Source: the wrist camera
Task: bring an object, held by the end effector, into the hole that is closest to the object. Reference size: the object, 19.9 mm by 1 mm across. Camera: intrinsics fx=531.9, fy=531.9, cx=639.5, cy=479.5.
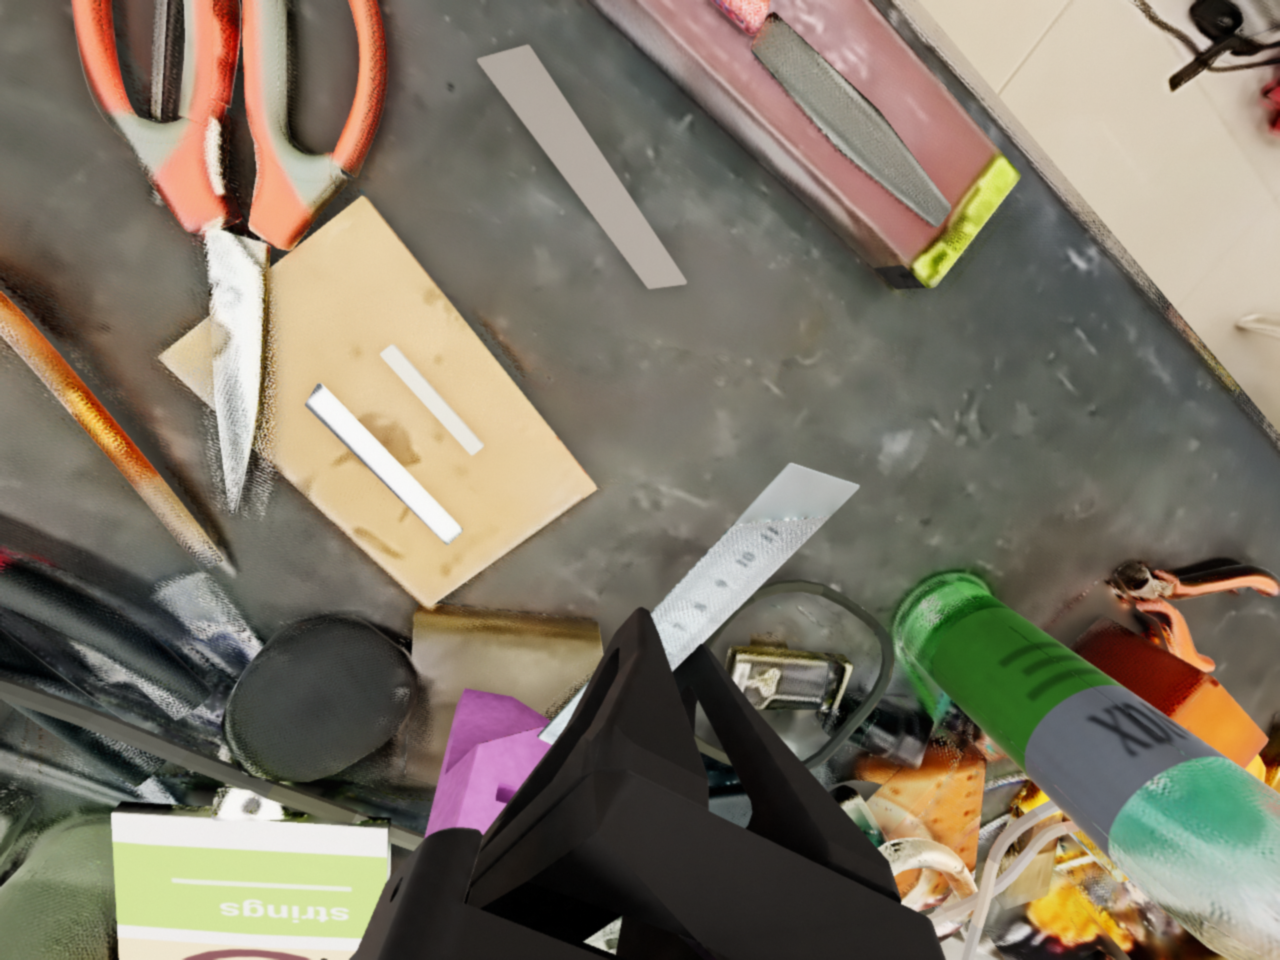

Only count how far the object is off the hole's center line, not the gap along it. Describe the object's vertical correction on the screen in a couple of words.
Move it down
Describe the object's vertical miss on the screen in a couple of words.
Too far up
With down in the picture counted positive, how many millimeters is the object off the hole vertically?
-9.7 mm
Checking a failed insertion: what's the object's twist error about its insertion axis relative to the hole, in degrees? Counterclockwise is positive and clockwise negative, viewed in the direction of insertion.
-6.6°
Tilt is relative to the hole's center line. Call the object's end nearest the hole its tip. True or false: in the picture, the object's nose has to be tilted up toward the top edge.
True
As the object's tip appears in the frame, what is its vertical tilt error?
Tip tilted down
